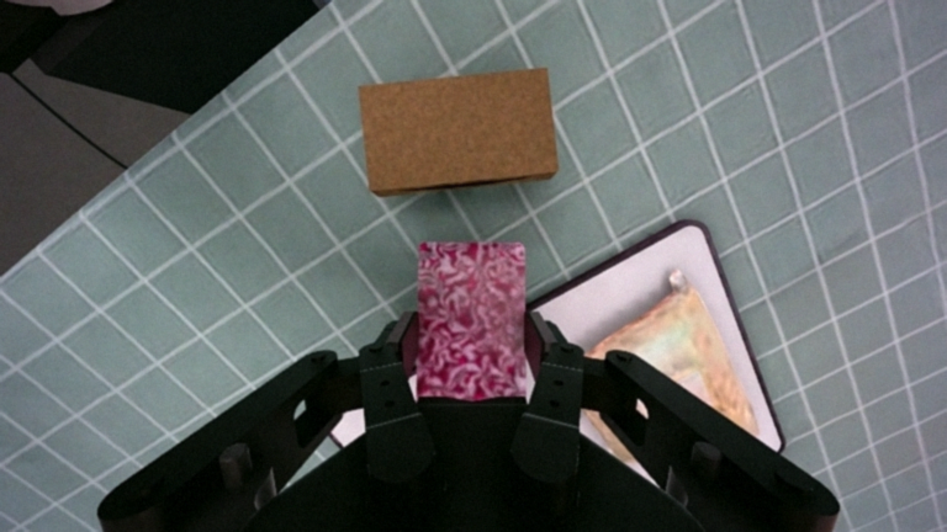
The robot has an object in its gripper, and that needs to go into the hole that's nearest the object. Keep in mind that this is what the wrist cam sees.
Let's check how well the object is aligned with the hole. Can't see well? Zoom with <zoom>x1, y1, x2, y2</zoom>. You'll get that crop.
<zoom>290, 110, 600, 420</zoom>
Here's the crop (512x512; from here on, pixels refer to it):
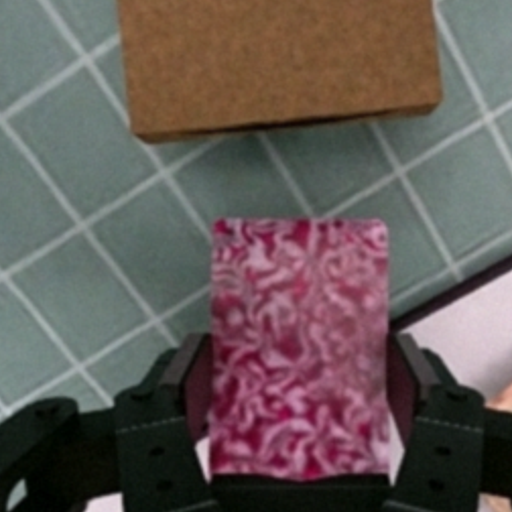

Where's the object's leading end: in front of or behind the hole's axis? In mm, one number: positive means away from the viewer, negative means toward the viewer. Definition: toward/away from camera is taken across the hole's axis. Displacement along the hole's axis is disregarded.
21

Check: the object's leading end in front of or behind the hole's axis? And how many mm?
behind, 21 mm

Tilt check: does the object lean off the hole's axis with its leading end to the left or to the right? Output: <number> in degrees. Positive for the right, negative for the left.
6

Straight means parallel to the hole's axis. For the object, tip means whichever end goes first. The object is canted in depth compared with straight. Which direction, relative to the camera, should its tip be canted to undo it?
Toward the camera

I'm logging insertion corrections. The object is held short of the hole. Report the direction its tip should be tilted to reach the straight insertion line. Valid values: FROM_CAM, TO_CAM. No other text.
TO_CAM

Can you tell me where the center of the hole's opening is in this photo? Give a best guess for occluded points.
[289, 124]

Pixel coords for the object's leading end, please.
[300, 218]

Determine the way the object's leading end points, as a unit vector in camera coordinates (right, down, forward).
[0.00, -1.00, 0.09]

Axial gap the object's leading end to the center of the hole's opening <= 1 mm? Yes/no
no

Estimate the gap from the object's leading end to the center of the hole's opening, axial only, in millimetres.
25 mm

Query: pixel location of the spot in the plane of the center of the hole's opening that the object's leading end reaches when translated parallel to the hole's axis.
[291, 143]

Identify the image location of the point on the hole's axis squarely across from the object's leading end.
[299, 212]
